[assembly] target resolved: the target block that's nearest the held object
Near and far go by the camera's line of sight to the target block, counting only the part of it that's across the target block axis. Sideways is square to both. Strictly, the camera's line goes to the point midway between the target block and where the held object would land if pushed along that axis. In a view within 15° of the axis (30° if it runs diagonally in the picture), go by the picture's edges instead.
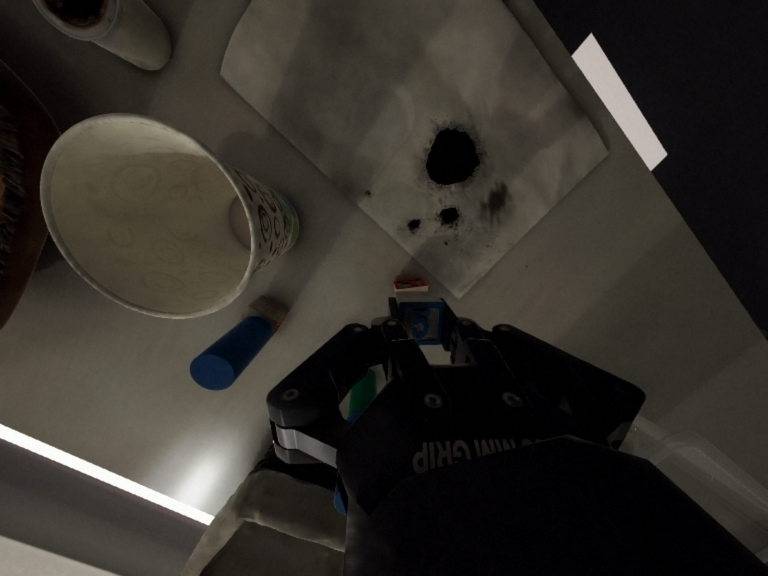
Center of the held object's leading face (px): (412, 310)
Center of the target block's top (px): (413, 303)
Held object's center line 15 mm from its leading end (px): (416, 316)
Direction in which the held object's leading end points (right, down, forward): [-0.05, -0.20, 0.98]
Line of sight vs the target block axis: 23 deg
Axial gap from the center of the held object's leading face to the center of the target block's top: 29.8 mm
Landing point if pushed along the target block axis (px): (407, 297)

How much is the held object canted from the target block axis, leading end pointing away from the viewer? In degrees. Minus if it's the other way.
5

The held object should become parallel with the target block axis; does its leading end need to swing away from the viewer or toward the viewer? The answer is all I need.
Toward

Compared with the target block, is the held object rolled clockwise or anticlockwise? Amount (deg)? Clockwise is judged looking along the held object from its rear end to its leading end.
8 deg clockwise

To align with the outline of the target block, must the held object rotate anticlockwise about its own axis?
Yes

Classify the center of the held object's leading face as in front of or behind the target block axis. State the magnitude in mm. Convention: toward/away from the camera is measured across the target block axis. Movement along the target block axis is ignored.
7.8 mm in front

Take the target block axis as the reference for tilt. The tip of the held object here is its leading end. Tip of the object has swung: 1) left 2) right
1

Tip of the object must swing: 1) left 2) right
2
